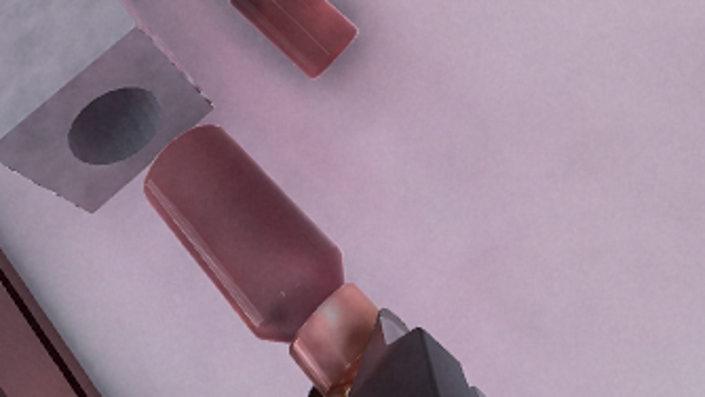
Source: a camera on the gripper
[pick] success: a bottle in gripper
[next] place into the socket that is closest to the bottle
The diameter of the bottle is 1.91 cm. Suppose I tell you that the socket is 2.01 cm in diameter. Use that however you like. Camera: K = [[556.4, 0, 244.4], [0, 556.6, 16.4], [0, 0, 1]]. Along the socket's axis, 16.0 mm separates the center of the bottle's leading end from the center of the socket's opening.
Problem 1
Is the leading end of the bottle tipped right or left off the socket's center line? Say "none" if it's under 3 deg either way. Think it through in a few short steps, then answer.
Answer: Leading end at [181, 157]
30 mm back along its center line: [293, 285]
If it were straight, that would be at [268, 292]
The difference has a component of 26.8 px right
At about 6.57 px/mm, that's 26.8 / 6.57 = 4.1 mm
Its tail end leans asin(4.1 / 30) = 8° that way, so its leading end points left
Answer: Left

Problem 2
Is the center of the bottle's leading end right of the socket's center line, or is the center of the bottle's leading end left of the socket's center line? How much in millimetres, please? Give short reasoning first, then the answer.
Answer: Leading end at [181, 157], socket at [117, 127]
Gap along the axis ≈ 16.0 mm
Pushed straight in, it lands at [147, 105]
Its miss has a component of 36.7 px right
Scale that way ≈ 5.0 px/mm
Offset = 36.7 / 5.0 = 7.3 mm
Answer: 7.3 mm right

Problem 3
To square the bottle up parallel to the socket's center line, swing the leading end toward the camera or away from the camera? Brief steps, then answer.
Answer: If it were straight, the bottle would be seen about 53° from end-on
It's seen about 65° from end-on
Its tail end leans 65 - 53 = 12° away from the camera, so its leading end points toward the camera
Answer: Away
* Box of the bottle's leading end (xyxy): [140, 119, 219, 195]
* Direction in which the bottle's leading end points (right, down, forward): [-0.66, -0.56, 0.51]
